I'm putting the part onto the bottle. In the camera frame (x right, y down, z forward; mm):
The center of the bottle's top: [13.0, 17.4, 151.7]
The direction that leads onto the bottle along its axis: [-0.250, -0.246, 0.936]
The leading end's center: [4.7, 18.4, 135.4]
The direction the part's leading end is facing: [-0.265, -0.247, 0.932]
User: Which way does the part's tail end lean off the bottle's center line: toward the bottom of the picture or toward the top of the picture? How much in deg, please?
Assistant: Down, 0.1 deg
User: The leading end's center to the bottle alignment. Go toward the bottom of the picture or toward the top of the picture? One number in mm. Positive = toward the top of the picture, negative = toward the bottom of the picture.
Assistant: -3.2
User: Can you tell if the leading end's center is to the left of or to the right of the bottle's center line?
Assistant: Left
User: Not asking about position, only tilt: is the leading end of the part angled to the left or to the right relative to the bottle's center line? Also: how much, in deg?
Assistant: Left, 0.9 deg
